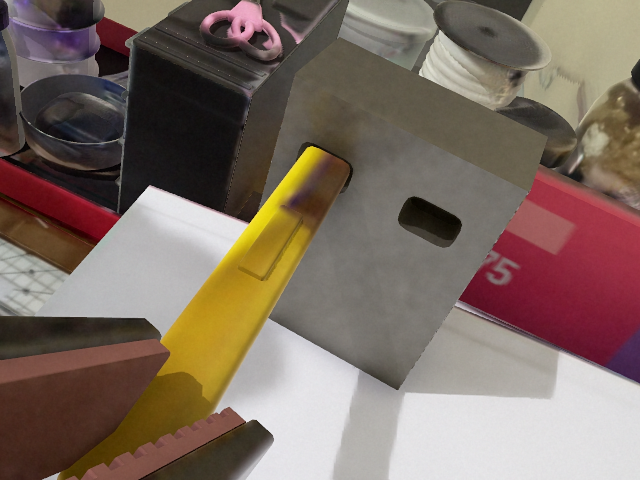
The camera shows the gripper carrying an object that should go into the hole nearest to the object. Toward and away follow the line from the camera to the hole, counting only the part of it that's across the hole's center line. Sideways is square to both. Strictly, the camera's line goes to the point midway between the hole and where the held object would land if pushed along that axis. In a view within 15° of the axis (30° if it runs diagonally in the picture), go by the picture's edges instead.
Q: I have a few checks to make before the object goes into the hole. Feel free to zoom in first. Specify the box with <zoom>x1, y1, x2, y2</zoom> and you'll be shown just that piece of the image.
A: <zoom>220, 60, 420, 260</zoom>
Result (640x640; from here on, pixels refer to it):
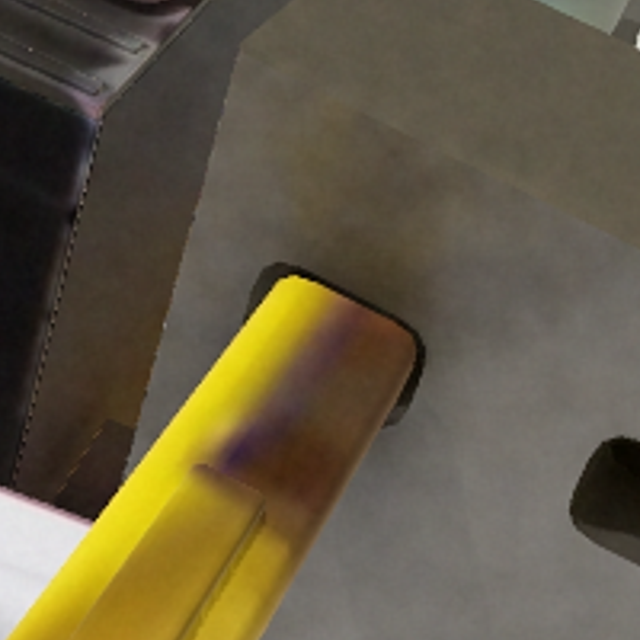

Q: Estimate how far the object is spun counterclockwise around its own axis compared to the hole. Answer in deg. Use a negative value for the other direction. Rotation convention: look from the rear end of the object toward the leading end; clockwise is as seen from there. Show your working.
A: Across its leading end, its midline runs from [275, 300] to [407, 366]
Matched to the hole, that would run from [274, 303] to [409, 363]
So it's rolled about 3° clockwise
So: -3

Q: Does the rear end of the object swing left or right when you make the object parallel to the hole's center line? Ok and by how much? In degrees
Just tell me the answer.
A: Left, 4°

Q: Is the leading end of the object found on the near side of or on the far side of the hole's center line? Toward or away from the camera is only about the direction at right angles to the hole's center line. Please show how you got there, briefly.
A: Leading end at [341, 333], hole at [331, 346]
Gap along the axis ≈ 2.6 mm
Pushed straight in, it lands at [353, 320]
Its miss has a component of 33.9 px to the near side
Scale that way ≈ 8.99 px/mm
Offset = 33.9 / 8.99 = 3.8 mm
So: Near side

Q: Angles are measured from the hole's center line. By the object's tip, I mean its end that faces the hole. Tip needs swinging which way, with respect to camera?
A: Toward the camera.

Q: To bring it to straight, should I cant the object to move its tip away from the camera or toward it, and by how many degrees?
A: Tip toward the camera, 8°

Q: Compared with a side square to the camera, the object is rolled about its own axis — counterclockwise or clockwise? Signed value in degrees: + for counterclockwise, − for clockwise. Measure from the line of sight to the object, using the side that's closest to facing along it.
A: 8
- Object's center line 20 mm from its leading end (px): [271, 440]
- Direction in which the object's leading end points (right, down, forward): [0.29, -0.52, 0.80]
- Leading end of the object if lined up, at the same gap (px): [319, 359]
